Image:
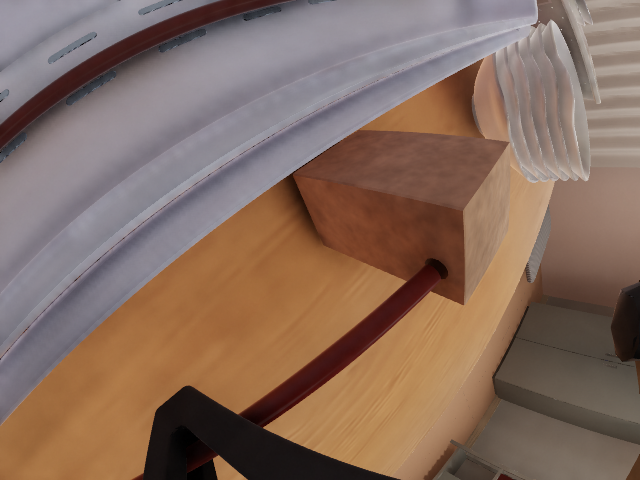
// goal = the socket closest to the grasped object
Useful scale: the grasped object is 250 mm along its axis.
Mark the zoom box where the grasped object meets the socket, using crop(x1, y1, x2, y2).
crop(360, 240, 470, 350)
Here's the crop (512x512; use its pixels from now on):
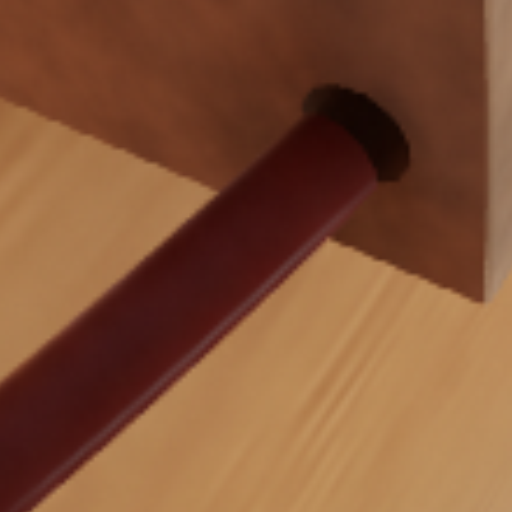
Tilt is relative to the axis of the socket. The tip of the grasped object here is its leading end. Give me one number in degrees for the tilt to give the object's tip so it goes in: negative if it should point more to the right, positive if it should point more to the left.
+8°
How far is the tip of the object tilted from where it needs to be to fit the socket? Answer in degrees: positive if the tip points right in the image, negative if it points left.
+8°
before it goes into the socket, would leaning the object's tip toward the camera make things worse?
yes
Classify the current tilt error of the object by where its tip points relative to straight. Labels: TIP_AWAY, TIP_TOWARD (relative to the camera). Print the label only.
TIP_TOWARD
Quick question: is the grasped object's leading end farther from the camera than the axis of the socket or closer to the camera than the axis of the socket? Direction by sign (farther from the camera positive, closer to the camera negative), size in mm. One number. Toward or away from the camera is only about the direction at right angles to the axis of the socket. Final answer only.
0
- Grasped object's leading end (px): (336, 156)
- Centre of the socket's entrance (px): (355, 134)
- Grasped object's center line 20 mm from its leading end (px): (97, 375)
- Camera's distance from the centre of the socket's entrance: 8.6 cm
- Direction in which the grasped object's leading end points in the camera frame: [0.78, -0.56, 0.27]
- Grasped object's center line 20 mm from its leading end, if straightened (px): (138, 401)
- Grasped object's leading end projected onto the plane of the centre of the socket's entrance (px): (356, 130)
